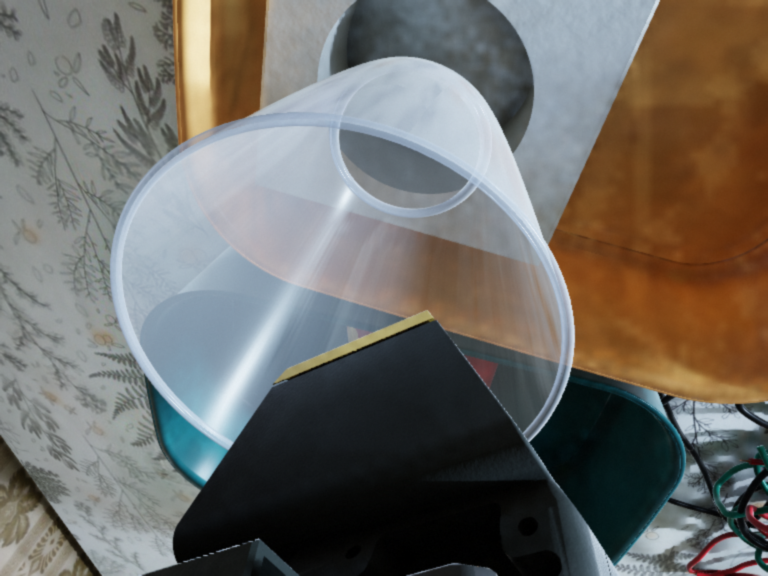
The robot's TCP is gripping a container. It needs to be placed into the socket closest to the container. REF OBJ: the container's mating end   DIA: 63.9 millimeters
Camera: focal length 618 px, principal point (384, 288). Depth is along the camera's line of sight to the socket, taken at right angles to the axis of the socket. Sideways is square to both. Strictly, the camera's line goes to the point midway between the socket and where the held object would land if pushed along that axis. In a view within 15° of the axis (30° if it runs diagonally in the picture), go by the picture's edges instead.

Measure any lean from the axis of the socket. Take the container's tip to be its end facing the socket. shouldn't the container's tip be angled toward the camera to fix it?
yes
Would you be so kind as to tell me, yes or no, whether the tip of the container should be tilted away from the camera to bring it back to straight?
No
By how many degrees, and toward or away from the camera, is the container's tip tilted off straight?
4.4 degrees, away from the camera.
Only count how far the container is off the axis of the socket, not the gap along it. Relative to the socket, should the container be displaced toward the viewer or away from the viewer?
Toward the viewer
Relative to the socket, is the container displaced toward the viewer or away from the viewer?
Away from the viewer
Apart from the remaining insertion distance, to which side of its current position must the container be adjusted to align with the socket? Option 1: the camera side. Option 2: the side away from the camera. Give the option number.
1
